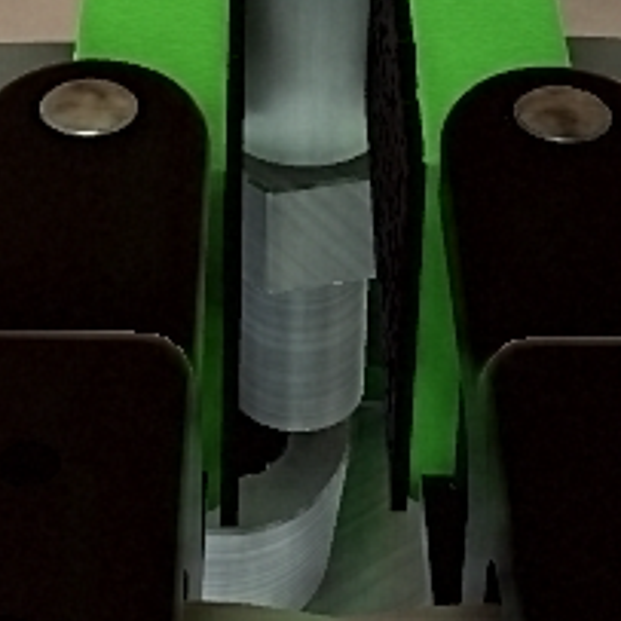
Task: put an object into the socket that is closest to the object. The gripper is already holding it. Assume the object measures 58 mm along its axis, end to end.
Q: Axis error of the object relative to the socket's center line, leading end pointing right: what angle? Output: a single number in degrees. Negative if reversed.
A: 5
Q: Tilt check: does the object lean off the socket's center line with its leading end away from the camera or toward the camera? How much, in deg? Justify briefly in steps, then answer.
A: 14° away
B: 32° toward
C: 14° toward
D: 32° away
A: Leading end at (296, 389)
30 mm back along its center line: (304, 56)
If it were straight, that would be at (337, 134)
The difference has a component of 83.0 px away from the camera
At about 11.15 px/mm, that's 83.0 / 11.15 = 7.4 mm
Its back end leans asin(7.4 / 30) = 14° that way, so its leading end points toward the camera
=> C
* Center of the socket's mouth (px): (222, 416)
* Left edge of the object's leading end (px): (230, 384)
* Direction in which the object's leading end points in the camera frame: [-0.02, 0.88, 0.48]
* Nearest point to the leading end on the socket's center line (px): (226, 383)
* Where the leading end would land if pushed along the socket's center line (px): (291, 422)
